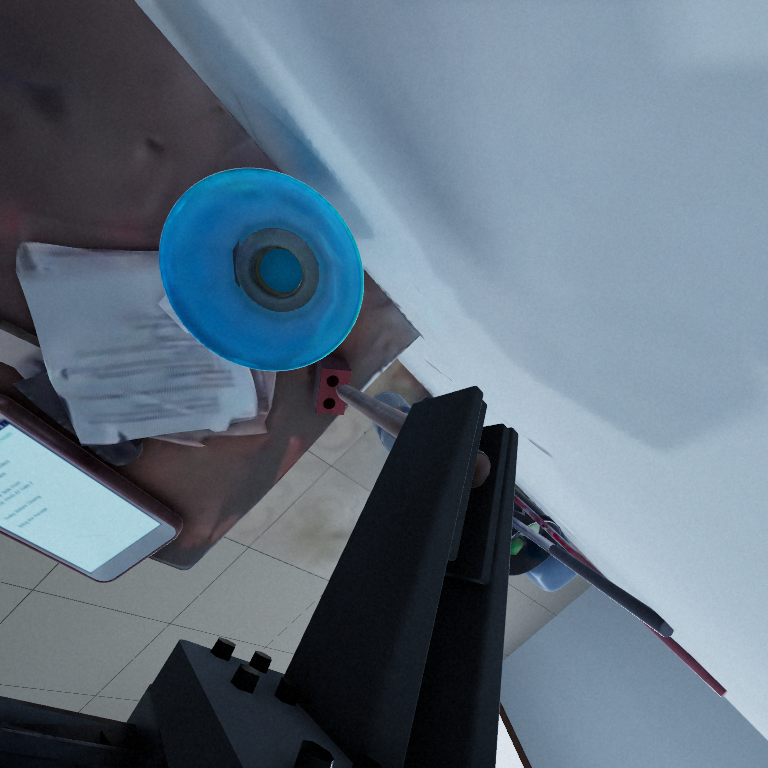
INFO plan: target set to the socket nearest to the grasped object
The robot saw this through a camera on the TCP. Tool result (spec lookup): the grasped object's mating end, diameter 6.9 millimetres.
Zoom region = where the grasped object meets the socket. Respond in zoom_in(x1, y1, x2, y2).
zoom_in(300, 350, 400, 450)
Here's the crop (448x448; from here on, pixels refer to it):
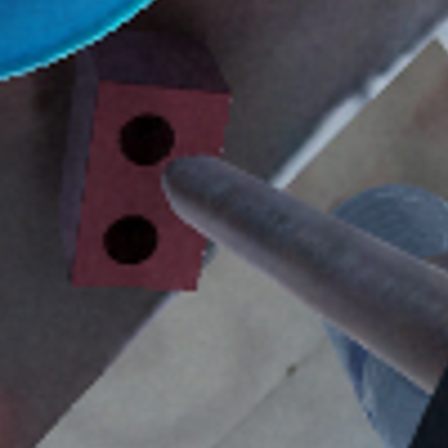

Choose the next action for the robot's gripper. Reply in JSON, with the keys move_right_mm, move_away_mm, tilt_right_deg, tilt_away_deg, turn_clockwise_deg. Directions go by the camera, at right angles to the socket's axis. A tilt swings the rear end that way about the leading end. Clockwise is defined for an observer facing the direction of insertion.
{"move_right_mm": -1.2, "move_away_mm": -1.5, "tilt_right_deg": -10, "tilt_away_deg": 11, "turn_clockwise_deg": 0}
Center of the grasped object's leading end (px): (165, 167)
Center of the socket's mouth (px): (146, 140)
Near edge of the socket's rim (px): (137, 115)
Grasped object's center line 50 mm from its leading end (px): (271, 230)
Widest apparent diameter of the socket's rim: 57 px
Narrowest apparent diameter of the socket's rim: 51 px
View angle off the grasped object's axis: 16.8 deg
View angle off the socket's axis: 23.1 deg
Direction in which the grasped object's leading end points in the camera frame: [-0.39, -0.14, 0.91]
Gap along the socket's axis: 8.9 mm
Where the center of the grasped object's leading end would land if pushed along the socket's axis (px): (157, 145)
